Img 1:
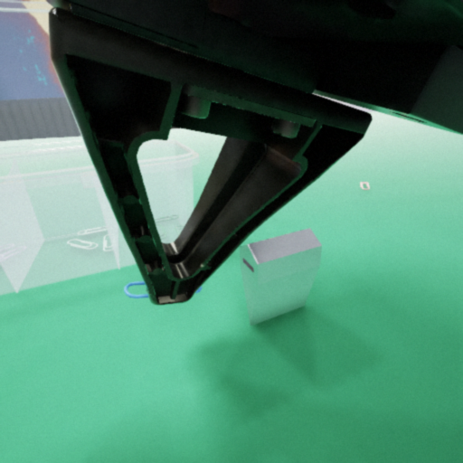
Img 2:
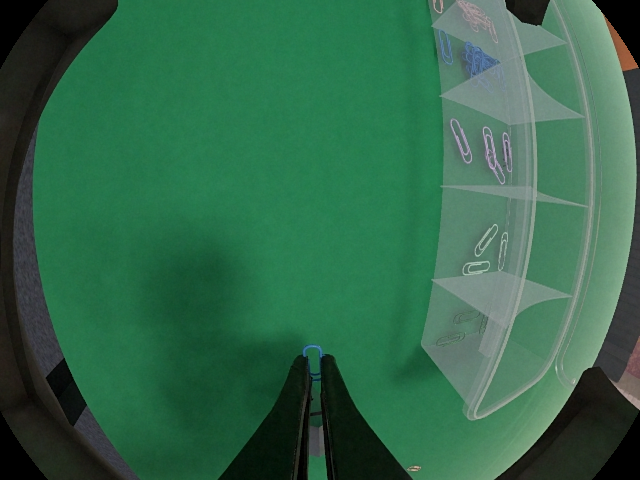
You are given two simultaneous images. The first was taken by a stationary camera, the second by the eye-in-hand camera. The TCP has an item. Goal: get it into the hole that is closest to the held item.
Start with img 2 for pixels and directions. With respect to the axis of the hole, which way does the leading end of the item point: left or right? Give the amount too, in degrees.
Right, 1°

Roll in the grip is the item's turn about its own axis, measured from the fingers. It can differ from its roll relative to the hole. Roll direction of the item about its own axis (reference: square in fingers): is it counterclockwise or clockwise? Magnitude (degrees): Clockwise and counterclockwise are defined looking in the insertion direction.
Clockwise, 1°

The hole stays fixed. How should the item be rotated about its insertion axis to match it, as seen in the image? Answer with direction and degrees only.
counterclockwise 12 degrees

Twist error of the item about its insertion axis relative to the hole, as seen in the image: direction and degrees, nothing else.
clockwise 12°

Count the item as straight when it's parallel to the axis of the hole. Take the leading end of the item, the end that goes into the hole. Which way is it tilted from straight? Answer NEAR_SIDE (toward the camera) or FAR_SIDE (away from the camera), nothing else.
FAR_SIDE

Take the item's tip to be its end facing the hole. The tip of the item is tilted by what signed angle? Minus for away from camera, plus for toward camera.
-19°

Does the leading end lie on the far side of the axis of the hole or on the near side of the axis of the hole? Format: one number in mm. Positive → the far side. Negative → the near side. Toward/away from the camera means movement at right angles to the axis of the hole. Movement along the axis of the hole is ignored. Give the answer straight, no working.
+4.0

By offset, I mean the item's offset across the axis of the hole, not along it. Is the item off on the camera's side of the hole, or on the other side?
the other side
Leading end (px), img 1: (201, 284)
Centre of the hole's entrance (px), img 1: (248, 264)
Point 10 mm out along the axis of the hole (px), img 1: (225, 271)
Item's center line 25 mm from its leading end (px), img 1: (134, 288)
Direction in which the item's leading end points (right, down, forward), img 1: [0.85, 0.05, 0.52]
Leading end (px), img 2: (315, 380)
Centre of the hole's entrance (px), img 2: (314, 413)
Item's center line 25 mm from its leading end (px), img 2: (313, 349)
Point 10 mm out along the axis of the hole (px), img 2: (314, 400)
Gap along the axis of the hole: 19.5 mm
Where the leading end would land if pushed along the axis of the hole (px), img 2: (316, 407)
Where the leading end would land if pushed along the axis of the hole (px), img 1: (246, 271)
